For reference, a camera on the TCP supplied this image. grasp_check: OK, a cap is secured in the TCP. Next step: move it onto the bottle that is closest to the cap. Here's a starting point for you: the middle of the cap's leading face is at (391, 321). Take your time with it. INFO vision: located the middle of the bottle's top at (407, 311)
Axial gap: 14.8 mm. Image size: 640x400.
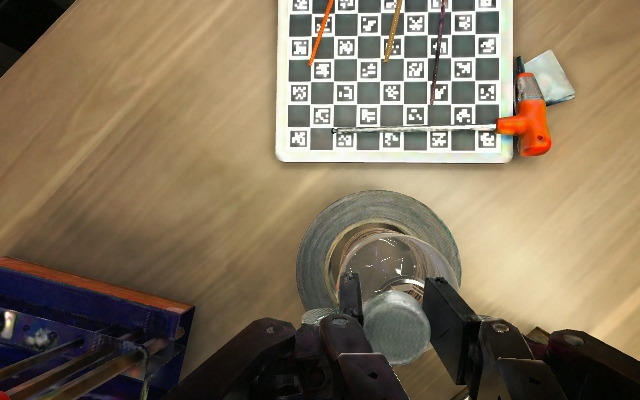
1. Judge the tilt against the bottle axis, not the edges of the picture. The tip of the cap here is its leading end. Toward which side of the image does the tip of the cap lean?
Left
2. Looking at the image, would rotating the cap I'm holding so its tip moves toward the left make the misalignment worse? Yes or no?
Yes
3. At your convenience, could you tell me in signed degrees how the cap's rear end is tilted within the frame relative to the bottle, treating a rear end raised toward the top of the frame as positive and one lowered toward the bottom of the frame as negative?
-16°
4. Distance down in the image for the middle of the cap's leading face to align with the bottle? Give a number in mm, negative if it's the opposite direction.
-0.5
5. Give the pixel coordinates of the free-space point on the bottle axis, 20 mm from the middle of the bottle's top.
(414, 324)
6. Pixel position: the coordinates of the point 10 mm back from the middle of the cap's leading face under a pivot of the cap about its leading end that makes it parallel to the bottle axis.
(393, 328)
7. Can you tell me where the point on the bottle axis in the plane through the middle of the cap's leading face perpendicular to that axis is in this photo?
(412, 320)
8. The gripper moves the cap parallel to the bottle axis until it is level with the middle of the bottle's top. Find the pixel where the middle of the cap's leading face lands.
(388, 312)
